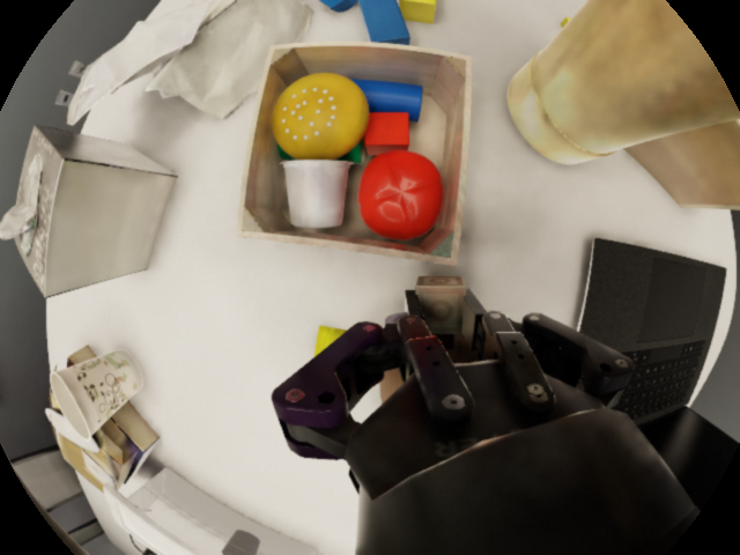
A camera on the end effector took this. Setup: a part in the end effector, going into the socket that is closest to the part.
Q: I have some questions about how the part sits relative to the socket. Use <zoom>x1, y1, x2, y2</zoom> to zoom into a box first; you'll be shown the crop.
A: <zoom>390, 250, 510, 370</zoom>
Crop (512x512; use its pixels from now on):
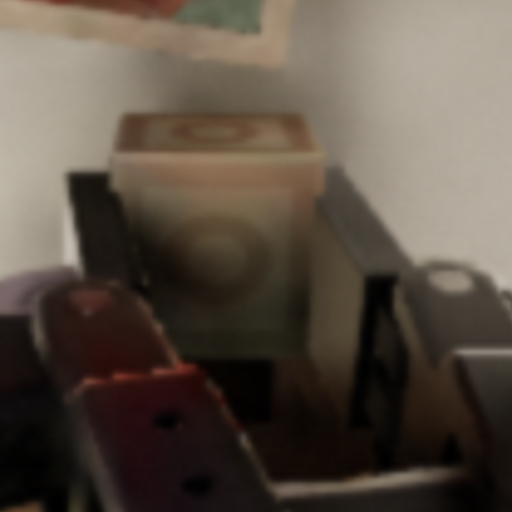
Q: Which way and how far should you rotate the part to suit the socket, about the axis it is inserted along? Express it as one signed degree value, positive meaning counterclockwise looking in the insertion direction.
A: +7°
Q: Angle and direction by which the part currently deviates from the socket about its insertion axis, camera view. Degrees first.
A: 7° clockwise
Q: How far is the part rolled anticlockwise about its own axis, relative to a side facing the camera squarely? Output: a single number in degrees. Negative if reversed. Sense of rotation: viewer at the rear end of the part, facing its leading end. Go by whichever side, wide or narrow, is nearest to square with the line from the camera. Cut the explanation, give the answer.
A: 2
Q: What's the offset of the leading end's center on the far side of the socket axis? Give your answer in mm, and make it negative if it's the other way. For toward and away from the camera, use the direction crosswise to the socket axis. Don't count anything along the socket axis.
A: 8.0
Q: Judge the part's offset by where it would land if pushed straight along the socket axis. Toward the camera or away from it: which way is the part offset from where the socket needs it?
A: Away
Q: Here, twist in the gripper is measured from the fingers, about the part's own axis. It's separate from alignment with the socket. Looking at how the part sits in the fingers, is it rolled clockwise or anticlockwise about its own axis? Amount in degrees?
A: Clockwise, 9°
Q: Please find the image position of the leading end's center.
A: [211, 321]
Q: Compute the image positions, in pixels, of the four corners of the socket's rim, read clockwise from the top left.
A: [85, 347], [274, 340], [315, 421], [93, 429]
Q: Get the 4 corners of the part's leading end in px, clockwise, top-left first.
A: [120, 288], [298, 289], [316, 360], [108, 358]
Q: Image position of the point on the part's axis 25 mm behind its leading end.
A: [214, 159]
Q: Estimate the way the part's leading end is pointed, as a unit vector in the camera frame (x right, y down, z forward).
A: [0.04, 0.98, 0.19]
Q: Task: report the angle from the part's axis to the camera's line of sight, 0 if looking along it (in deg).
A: 69°
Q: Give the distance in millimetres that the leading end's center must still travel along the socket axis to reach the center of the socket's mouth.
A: 6.4 mm
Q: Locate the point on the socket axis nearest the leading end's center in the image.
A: [193, 341]
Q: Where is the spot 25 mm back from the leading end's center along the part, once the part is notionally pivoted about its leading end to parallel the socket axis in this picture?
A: [214, 158]
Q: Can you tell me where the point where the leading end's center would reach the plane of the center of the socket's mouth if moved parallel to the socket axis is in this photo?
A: [210, 361]
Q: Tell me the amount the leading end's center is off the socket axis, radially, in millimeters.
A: 8.4 mm
